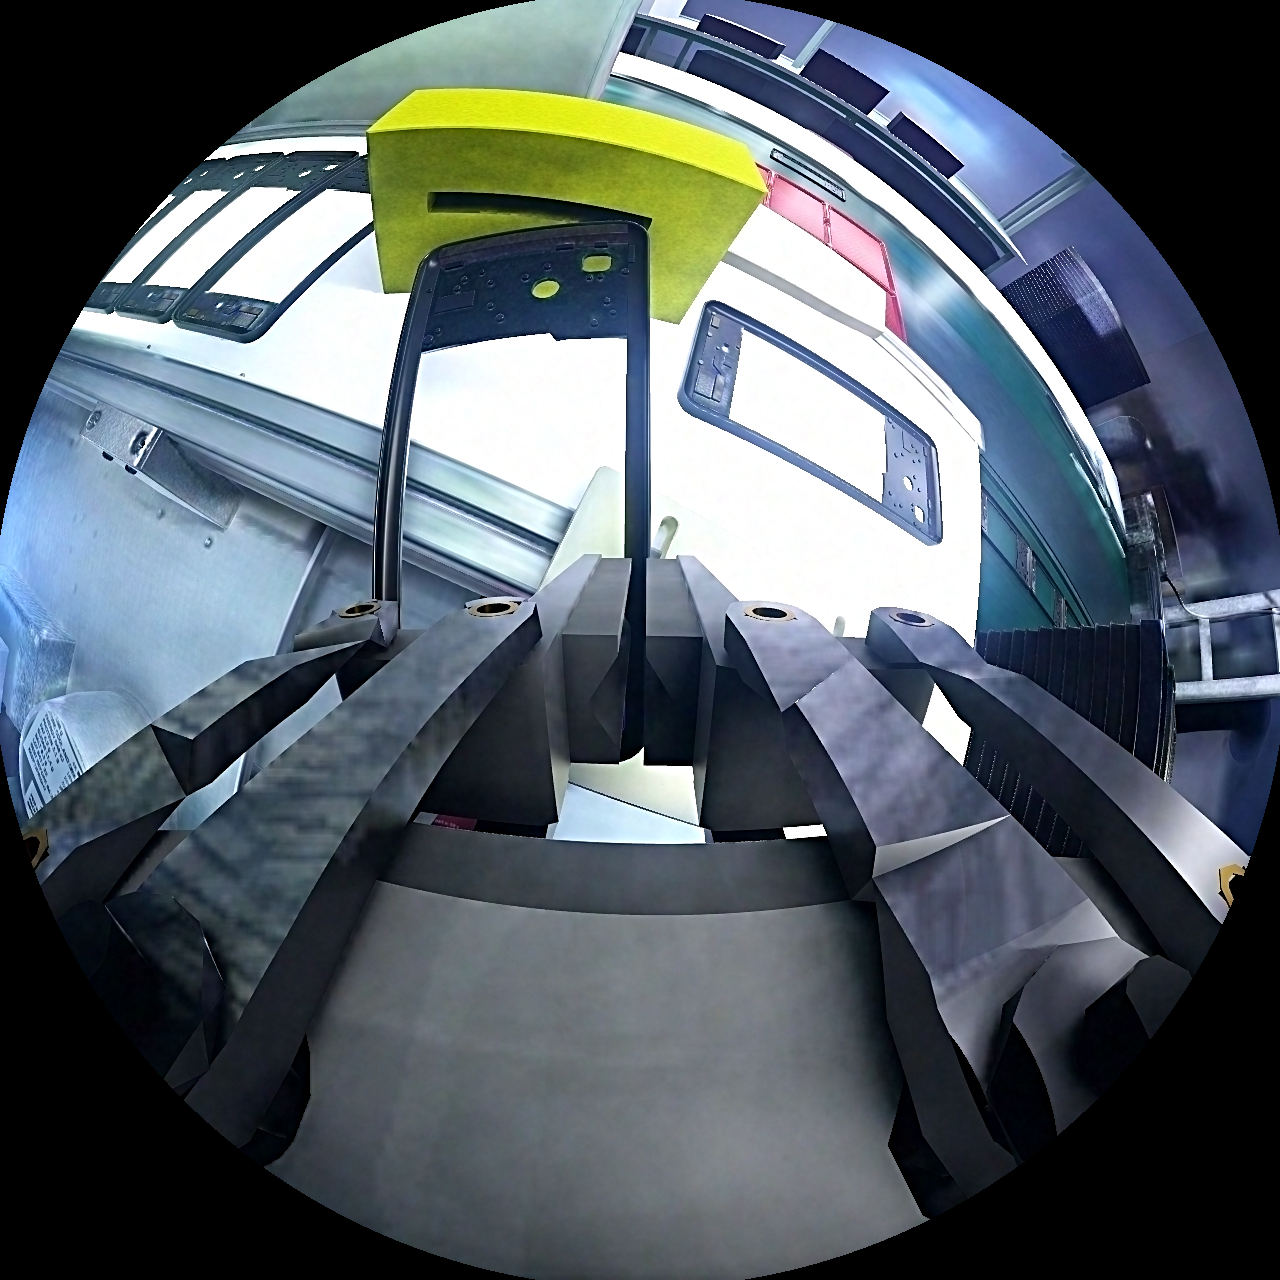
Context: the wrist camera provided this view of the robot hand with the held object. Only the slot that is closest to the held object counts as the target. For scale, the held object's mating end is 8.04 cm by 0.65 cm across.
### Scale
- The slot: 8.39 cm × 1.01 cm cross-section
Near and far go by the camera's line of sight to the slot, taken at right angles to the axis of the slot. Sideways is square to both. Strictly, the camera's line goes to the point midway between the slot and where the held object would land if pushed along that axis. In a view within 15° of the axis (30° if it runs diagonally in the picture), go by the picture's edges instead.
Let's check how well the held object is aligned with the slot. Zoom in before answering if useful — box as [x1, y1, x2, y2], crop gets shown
[300, 0, 930, 630]
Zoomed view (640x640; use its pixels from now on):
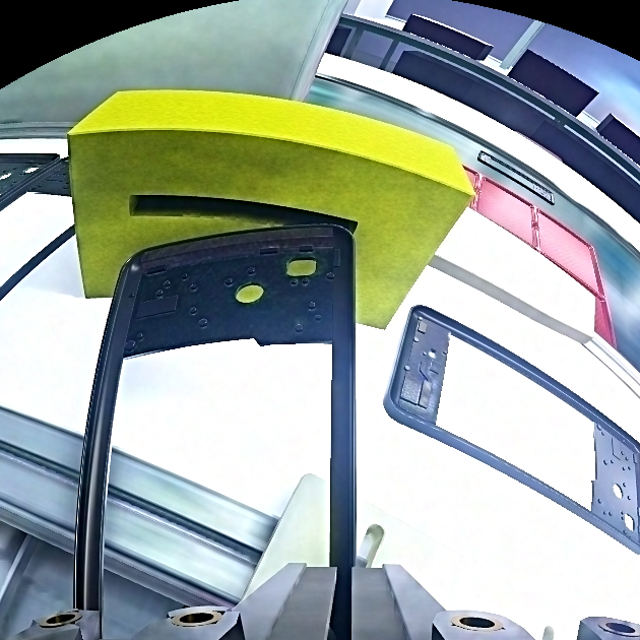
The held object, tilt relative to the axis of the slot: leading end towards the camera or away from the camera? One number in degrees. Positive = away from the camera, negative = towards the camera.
-10
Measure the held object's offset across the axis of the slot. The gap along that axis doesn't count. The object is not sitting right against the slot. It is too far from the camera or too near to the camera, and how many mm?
Too far from the camera, by 1.8 mm.
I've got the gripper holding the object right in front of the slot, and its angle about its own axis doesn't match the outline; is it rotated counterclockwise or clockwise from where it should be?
It's rotated 19° counterclockwise from where it should be.
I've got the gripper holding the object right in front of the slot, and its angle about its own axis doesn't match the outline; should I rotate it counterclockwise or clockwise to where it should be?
Rotate it 19° clockwise.
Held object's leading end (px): [235, 236]
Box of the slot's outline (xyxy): [129, 195, 358, 241]
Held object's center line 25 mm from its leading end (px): [227, 285]
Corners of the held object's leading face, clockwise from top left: [136, 249], [339, 222], [340, 235], [143, 260]
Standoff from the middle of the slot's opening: 16.7 mm
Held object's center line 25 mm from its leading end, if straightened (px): [224, 276]
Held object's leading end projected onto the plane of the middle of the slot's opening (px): [241, 214]
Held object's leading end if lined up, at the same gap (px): [236, 232]
